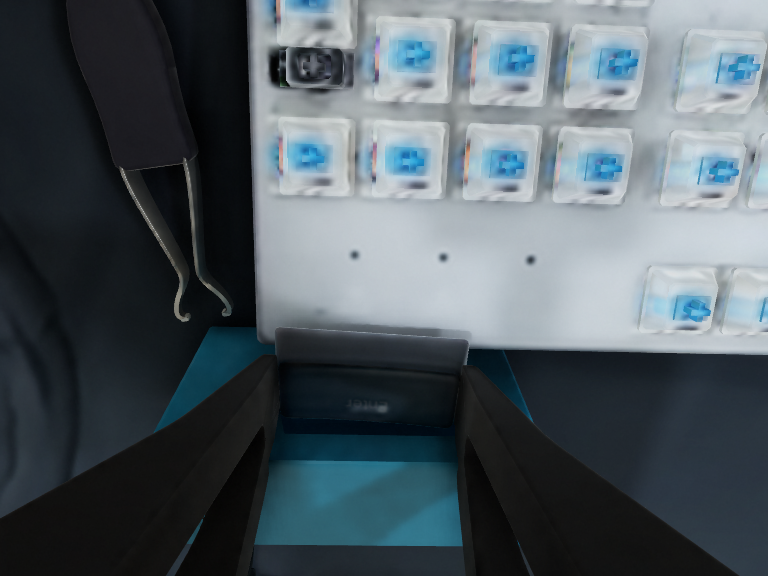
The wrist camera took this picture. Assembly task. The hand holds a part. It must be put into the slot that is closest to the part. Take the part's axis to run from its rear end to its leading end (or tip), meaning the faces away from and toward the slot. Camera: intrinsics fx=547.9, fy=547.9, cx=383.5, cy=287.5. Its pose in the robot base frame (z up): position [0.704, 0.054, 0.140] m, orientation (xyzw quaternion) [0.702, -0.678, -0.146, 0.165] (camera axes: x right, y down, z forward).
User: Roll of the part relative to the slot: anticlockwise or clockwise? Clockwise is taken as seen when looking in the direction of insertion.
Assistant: clockwise
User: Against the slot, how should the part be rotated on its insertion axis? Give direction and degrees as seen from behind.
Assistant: Anticlockwise 3°
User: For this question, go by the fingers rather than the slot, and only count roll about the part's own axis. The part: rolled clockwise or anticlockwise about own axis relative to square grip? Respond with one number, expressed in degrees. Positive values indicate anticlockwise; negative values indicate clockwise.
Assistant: -1
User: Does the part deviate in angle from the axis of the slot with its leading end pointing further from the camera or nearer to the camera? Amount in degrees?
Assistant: further, 1°
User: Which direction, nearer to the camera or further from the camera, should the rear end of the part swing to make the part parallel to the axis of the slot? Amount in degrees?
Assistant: further, 1°
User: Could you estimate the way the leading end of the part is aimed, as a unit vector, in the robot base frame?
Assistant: [-1.00, 0.02, -0.02]
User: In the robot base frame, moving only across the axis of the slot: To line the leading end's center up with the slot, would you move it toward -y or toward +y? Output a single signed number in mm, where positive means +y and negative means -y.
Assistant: -1.5
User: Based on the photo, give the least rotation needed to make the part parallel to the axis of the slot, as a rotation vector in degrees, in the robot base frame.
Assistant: [0, 1, 1]
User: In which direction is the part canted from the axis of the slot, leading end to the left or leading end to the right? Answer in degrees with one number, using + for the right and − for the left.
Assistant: -1
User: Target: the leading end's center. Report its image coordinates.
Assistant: (367, 413)
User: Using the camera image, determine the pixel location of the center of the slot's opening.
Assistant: (374, 418)
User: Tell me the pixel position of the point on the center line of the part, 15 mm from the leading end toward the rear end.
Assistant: (370, 357)
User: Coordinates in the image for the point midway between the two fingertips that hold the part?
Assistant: (368, 382)
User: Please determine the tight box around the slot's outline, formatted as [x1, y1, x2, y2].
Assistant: [280, 401, 468, 436]
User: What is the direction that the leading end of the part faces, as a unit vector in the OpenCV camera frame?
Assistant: [-0.06, 0.89, 0.44]
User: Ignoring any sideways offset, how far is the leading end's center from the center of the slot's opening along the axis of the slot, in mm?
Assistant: 1.0 mm
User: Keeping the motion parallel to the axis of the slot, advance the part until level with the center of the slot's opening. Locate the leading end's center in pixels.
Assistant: (367, 417)
